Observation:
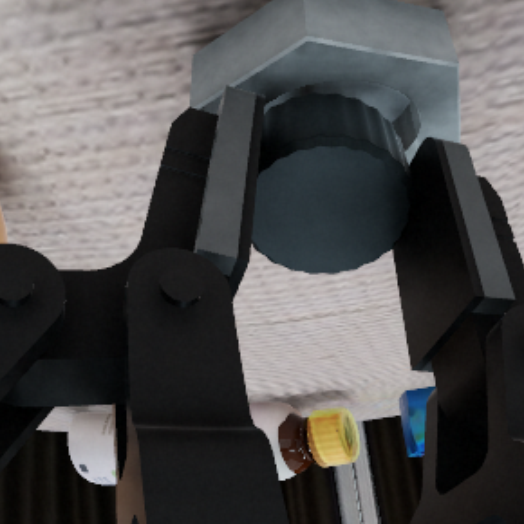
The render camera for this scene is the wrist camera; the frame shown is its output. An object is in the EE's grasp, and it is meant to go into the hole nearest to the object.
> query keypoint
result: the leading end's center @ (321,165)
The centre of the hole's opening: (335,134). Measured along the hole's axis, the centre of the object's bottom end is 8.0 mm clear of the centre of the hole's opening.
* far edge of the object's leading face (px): (329,228)
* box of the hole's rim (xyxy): [248, 80, 421, 178]
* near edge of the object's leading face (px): (311,92)
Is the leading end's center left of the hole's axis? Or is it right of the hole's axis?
left
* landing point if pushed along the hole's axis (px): (317,131)
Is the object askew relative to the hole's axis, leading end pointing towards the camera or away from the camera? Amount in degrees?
away, 24°
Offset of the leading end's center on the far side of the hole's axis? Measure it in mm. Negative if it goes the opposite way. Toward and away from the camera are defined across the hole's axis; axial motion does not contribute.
-2.0
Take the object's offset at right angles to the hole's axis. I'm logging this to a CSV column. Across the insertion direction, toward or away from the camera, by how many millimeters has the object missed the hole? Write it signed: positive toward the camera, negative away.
2.0
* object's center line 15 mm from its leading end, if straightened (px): (329,236)
